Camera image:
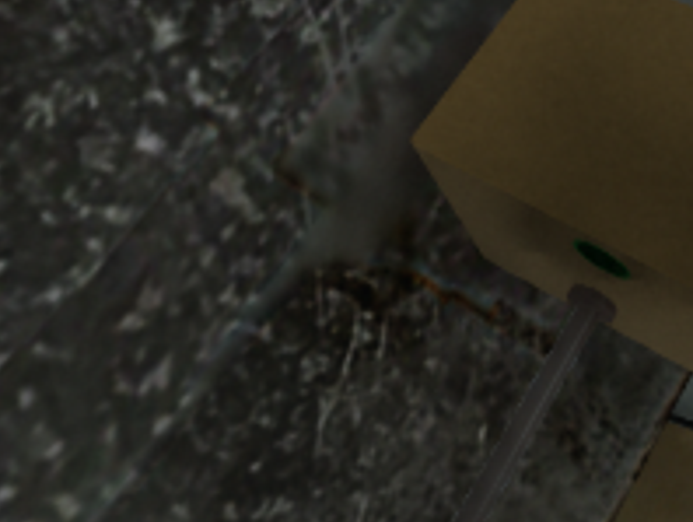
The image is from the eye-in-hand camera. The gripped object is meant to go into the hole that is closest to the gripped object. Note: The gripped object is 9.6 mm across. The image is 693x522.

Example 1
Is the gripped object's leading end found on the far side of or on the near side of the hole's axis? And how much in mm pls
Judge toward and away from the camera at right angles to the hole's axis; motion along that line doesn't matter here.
Unclear from this view: probably between 1.0 mm to the near side and 9.0 mm to the far side. I'd look again from closer, or from another side.
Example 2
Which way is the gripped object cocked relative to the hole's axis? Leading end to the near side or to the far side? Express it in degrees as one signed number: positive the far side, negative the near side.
9
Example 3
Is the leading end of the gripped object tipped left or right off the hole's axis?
left
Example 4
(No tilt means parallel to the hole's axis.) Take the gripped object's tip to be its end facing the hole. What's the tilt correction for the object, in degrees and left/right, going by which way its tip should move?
2° right
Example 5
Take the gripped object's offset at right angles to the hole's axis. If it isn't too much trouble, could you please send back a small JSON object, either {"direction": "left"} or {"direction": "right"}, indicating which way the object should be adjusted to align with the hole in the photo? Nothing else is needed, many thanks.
{"direction": "left"}
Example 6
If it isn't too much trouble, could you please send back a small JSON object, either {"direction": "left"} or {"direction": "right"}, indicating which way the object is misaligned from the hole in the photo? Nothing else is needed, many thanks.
{"direction": "right"}
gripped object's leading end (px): x=596, y=295
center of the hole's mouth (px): x=601, y=259
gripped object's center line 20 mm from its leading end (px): x=542, y=392
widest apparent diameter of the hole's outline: 59 px
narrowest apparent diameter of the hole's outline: 15 px
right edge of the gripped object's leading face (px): x=619, y=309
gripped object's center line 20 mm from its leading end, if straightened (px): x=535, y=392
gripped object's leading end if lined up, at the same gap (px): x=586, y=283
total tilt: 9 degrees
